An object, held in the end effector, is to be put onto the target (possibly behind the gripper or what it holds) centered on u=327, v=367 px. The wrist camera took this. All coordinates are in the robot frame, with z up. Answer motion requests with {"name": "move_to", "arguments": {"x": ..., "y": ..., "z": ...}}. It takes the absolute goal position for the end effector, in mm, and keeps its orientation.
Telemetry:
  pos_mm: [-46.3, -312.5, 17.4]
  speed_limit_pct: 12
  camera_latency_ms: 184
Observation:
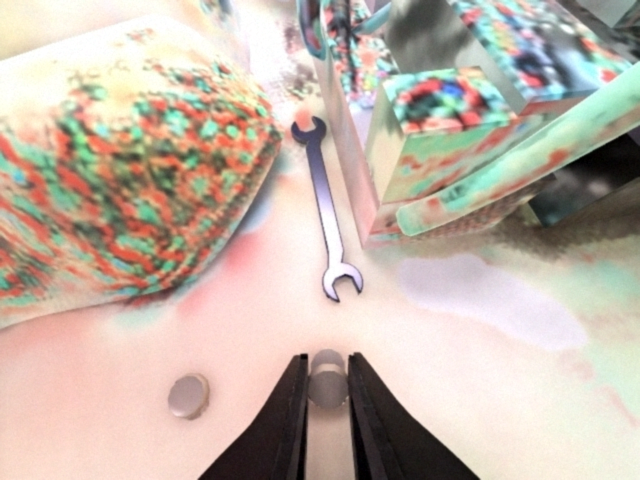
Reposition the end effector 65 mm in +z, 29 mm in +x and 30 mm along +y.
{"name": "move_to", "arguments": {"x": -17.3, "y": -282.5, "z": 82.4}}
